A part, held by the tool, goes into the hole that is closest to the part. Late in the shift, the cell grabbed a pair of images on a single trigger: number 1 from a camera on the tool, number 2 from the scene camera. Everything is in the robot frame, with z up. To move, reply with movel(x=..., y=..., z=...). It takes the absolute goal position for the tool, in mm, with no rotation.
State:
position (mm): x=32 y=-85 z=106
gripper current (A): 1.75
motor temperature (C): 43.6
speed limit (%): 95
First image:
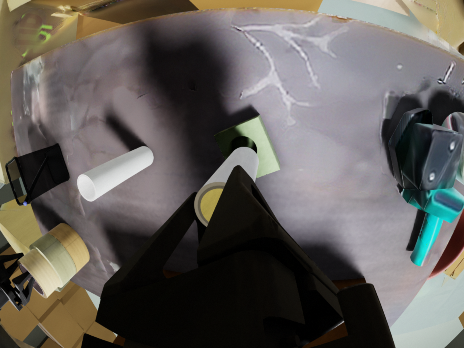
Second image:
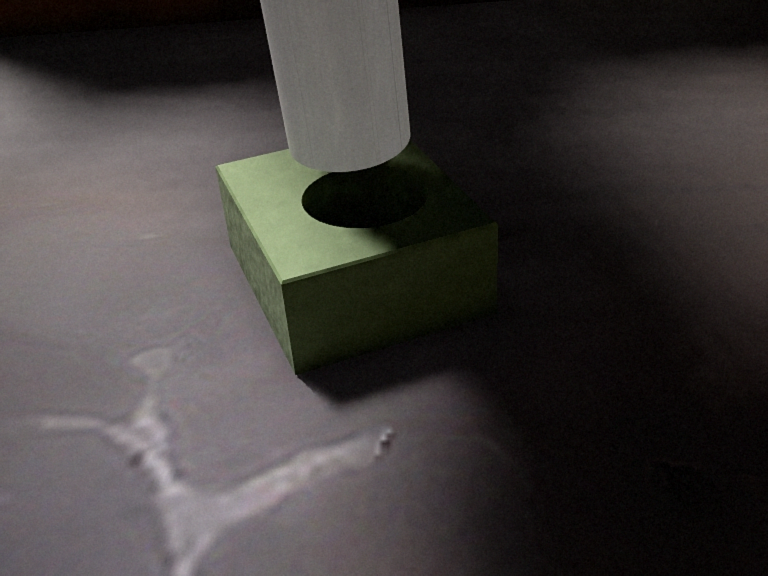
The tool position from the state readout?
x=32 y=-85 z=106
